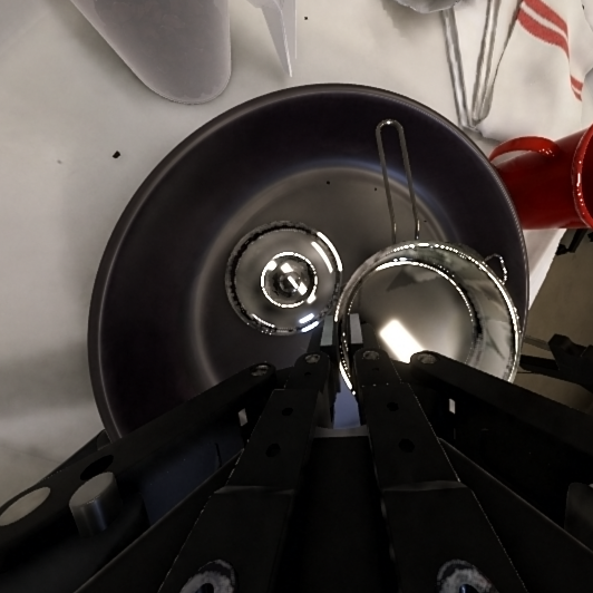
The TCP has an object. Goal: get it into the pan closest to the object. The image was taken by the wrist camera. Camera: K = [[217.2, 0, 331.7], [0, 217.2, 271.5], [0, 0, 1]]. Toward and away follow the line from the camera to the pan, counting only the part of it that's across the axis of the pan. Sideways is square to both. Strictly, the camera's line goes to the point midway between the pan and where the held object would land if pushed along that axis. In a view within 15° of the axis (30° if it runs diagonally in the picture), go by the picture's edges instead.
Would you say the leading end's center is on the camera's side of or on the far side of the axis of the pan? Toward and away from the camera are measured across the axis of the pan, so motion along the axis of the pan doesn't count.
far side
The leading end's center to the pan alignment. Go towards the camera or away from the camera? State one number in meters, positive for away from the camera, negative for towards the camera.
-0.0035
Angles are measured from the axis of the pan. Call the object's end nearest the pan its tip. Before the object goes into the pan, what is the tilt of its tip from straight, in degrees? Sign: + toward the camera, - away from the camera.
-19.7°
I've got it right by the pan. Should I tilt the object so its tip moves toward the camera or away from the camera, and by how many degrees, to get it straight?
Tip toward the camera, 19.7°
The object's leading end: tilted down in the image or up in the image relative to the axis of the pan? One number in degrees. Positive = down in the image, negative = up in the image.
2.8
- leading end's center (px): (409, 326)
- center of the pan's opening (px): (379, 331)
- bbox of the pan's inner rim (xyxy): [106, 96, 525, 537]
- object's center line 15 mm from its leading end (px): (420, 330)
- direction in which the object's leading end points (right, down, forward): [-0.04, 0.12, 0.99]
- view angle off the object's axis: 22.8°
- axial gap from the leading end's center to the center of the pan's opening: 0.0198 m
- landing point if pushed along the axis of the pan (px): (391, 317)
